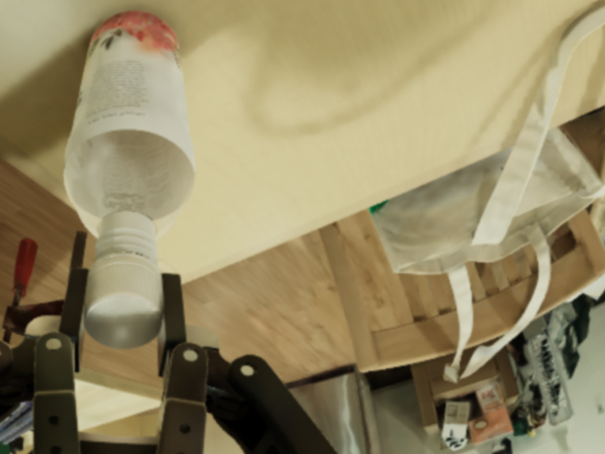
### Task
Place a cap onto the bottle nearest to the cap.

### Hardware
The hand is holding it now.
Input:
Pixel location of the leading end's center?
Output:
[124, 283]

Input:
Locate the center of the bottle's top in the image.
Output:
[125, 269]

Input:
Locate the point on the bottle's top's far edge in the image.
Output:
[125, 285]

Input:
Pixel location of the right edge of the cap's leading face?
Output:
[164, 285]

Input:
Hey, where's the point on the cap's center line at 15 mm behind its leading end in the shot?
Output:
[123, 308]

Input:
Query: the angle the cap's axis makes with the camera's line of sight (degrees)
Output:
39

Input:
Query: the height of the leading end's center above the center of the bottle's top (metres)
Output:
0.0068

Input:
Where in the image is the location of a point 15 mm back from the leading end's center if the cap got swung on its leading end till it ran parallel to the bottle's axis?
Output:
[123, 316]

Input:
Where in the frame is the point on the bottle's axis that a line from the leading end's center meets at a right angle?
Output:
[125, 283]

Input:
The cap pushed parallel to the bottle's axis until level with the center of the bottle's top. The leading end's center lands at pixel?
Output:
[125, 270]

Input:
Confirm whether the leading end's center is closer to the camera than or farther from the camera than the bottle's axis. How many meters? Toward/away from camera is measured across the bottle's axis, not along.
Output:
0.0006 m farther

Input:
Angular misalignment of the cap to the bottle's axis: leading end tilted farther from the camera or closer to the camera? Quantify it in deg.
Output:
18 degrees farther

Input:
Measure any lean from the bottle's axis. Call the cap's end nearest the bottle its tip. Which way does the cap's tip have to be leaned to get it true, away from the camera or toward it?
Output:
Toward

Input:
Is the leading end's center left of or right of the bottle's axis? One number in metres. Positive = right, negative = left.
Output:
-0.0003

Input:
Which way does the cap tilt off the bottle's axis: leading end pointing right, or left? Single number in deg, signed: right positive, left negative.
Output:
1

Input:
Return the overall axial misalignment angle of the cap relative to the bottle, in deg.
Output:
18
